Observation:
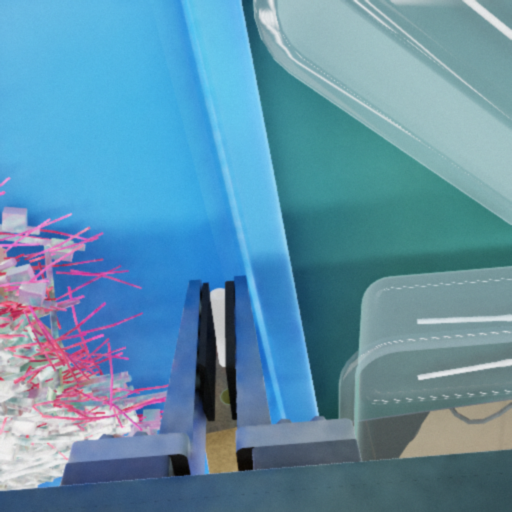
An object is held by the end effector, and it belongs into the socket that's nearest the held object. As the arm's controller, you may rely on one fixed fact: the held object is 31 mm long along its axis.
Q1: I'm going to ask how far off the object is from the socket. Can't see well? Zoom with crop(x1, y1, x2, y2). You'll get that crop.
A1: crop(180, 300, 340, 460)
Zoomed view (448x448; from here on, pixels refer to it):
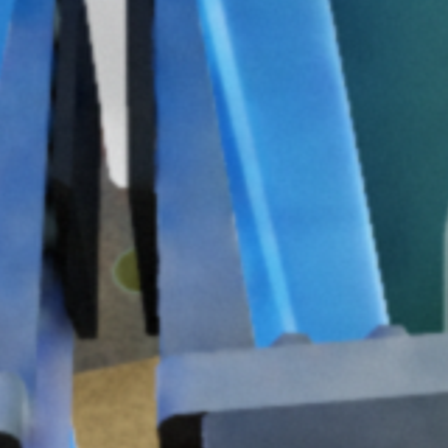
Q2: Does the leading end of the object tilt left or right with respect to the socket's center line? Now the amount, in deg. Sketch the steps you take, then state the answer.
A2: Leading end at x=133, y=171
20 mm back along its center line: x=118, y=53
If it were straight, that would be at x=120, y=52
The difference has a component of 2.2 px left
At about 8.13 px/mm, that's 2.2 / 8.13 = 0.3 mm
Its back end leans asin(0.3 / 20) = 1° that way, so its leading end points right
Final answer: 1° right
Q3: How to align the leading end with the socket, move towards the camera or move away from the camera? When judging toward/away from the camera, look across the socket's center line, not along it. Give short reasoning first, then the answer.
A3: Leading end at x=133, y=171, socket at x=143, y=269
Gap along the axis ≈ 21.5 mm
Pushed straight in, it lands at x=146, y=286
Its miss has a component of 16.9 px towards the camera
Scale that way ≈ 5.43 px/mm
Offset = 16.9 / 5.43 = 3.1 mm
Final answer: Away
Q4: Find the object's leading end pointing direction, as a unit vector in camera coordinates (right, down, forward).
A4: [0.07, 0.82, 0.56]
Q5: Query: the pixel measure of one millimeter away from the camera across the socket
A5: 5.4
